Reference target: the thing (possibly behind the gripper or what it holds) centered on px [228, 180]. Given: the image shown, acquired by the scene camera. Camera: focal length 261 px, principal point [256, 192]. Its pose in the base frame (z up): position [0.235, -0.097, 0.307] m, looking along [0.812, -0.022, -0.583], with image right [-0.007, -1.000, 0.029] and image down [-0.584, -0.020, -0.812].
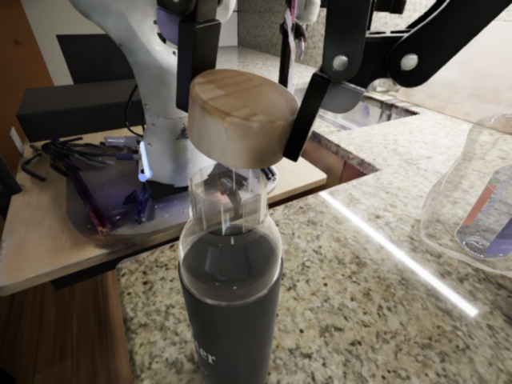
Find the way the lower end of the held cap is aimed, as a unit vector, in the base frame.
[0.15, 0.21, -0.97]

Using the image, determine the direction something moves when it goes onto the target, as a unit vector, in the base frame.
[0.00, 0.00, -1.00]

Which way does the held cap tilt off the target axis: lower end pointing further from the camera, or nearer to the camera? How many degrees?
Further, 10 deg

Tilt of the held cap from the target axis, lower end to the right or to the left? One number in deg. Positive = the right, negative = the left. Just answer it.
-11

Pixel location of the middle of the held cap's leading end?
[238, 136]

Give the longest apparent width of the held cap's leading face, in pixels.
101 px

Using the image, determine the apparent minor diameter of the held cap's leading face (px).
56 px

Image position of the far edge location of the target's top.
[228, 161]

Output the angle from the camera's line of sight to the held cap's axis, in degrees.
57 deg

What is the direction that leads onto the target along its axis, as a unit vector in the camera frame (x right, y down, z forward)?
[-0.03, 0.81, 0.58]

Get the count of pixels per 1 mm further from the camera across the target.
1.0

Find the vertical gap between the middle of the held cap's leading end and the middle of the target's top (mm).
25.6 mm

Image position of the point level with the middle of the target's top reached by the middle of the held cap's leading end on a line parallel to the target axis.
[239, 180]
